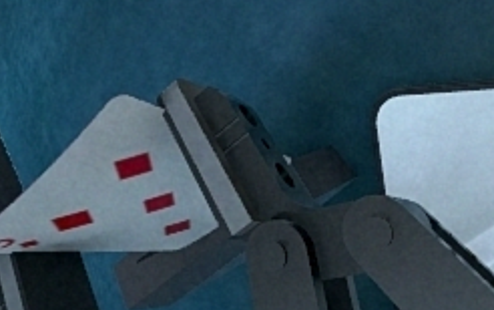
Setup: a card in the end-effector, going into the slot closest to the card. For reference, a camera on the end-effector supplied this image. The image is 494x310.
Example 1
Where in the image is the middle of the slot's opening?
(189, 225)

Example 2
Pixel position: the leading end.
(235, 209)

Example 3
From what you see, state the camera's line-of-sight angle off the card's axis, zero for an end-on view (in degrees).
29.9 degrees

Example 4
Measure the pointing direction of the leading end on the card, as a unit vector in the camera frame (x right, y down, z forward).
[0.52, 0.31, 0.80]

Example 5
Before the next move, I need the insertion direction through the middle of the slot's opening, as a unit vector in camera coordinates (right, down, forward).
[0.51, 0.31, 0.80]

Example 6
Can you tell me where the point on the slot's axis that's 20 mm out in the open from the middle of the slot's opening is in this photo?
(157, 222)

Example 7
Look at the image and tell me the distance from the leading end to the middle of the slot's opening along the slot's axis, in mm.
6.9 mm

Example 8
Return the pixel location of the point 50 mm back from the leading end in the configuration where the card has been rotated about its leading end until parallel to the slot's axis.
(144, 195)

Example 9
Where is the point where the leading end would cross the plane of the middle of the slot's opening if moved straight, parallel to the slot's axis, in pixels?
(244, 211)

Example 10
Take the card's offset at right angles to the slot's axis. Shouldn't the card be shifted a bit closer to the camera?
No

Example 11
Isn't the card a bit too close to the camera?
Yes

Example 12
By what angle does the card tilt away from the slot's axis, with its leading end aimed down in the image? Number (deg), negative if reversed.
-0.4

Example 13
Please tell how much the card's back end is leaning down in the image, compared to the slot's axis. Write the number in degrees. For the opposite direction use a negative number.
+0.4
